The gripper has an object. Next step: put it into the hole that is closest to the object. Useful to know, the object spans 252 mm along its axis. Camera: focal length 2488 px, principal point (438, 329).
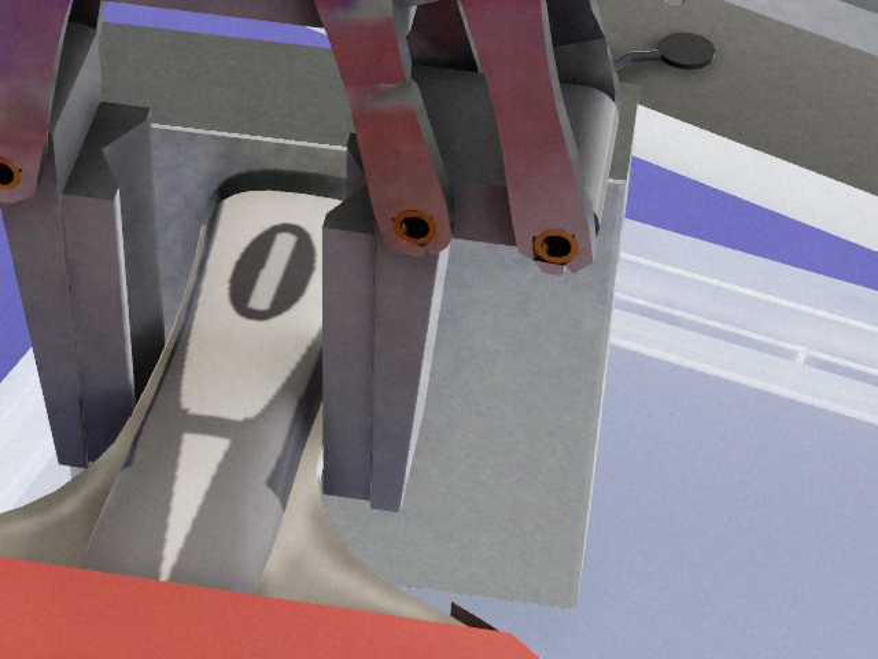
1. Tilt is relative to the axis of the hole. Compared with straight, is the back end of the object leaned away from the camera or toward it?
Toward the camera
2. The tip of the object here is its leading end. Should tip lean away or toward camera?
toward
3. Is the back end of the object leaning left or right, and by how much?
Left, 3°
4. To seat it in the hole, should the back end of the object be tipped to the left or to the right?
right
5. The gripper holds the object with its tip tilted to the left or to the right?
The tip is tilted to the right.
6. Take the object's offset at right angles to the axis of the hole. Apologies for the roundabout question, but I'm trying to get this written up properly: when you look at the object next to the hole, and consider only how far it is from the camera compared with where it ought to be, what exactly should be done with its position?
Move it closer to the camera
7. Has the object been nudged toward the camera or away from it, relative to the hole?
Away from it
